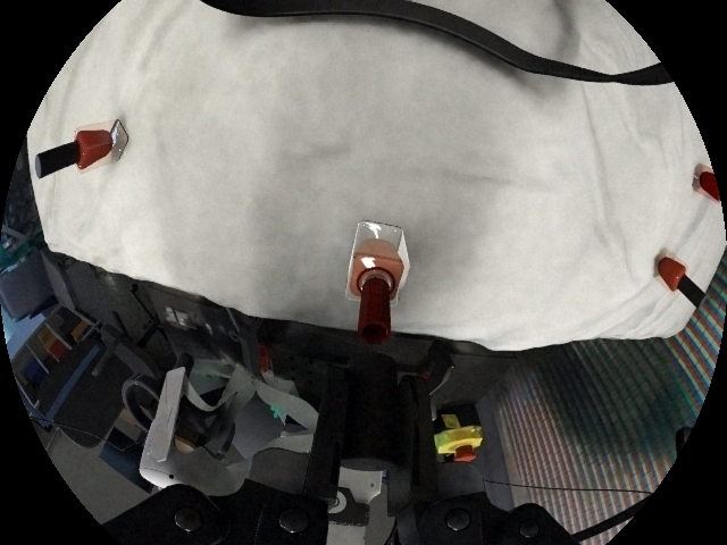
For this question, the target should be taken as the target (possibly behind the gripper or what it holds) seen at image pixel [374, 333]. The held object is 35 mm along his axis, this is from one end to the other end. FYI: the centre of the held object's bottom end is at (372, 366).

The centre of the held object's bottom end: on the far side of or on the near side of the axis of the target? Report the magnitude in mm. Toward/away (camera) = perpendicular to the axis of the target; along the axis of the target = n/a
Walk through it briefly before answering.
Leading end at (372, 366), target at (374, 333)
Gap along the axis ≈ 11.9 mm
Pushed straight on, it lands at (373, 341)
Its miss has a component of 8.1 px to the far side
Scale that way ≈ 1.84 px/mm
Offset = 8.1 / 1.84 = 4.4 mm
Final answer: far side, 4.4 mm

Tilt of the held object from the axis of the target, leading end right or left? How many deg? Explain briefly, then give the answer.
Leading end at (372, 366)
30 mm back along its center line: (367, 450)
If it were straight, that would be at (368, 450)
The difference has a component of 1.4 px left
At about 3.7 px/mm, that's 1.4 / 3.7 = 0.4 mm
Its rear end leans asin(0.4 / 30) = 1° that way, so its leading end points right
Final answer: right, 1 deg
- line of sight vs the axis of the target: 46 deg
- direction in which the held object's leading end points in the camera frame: [0.07, -0.54, 0.84]
